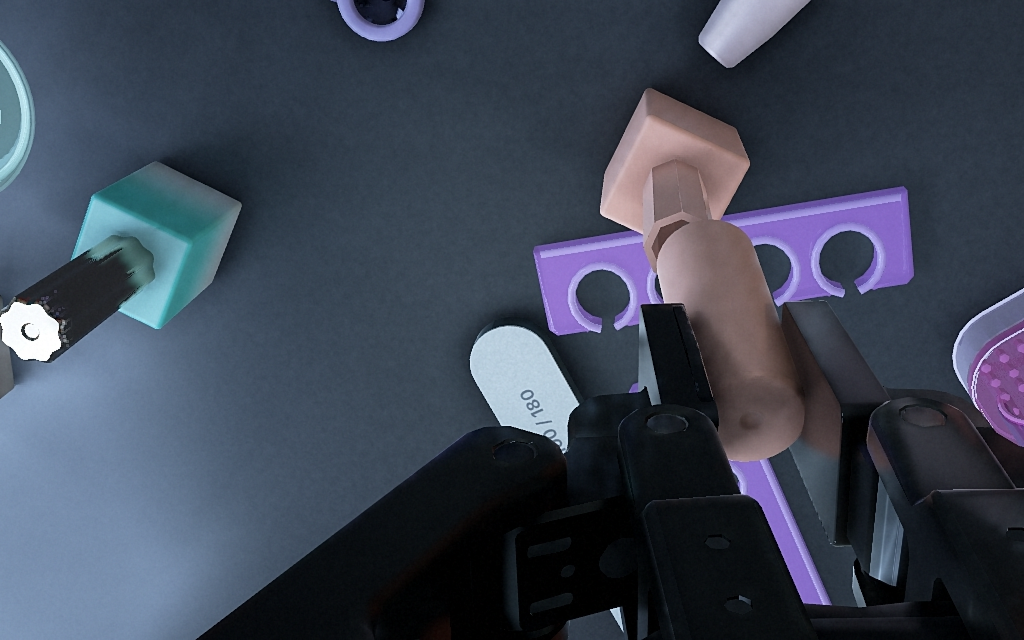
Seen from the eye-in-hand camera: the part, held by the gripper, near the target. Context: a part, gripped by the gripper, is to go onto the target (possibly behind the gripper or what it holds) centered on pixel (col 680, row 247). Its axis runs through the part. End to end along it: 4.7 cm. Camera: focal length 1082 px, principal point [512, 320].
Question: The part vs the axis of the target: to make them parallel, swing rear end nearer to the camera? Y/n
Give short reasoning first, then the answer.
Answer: Leading end at [706, 263]
30 mm back along its center line: [732, 355]
If it were straight, that would be at [716, 323]
The difference has a component of 35.9 px further from the camera
At about 5.85 px/mm, that's 35.9 / 5.85 = 6.1 mm
Its rear end leans asin(6.1 / 30) = 12° that way, so its leading end points nearer to the camera
Final answer: Yes
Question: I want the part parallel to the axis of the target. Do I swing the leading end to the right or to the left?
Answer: Right
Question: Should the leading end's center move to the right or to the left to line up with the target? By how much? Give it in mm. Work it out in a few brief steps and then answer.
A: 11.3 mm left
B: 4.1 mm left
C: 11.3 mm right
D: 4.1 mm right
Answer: Leading end at [706, 263], target at [680, 247]
Gap along the axis ≈ 3.7 mm
Pushed straight on, it lands at [704, 257]
Its miss has a component of 22.6 px to the right
Scale that way ≈ 5.47 px/mm
Offset = 22.6 / 5.47 = 4.1 mm
Final answer: B
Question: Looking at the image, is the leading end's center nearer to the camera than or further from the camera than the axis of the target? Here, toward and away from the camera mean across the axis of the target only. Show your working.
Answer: Leading end at [706, 263], target at [680, 247]
Gap along the axis ≈ 3.7 mm
Pushed straight on, it lands at [704, 257]
Its miss has a component of 13.2 px further from the camera
Scale that way ≈ 5.13 px/mm
Offset = 13.2 / 5.13 = 2.6 mm
Final answer: Further
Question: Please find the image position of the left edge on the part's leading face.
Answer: [657, 272]
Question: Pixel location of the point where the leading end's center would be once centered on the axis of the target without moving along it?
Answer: [681, 253]
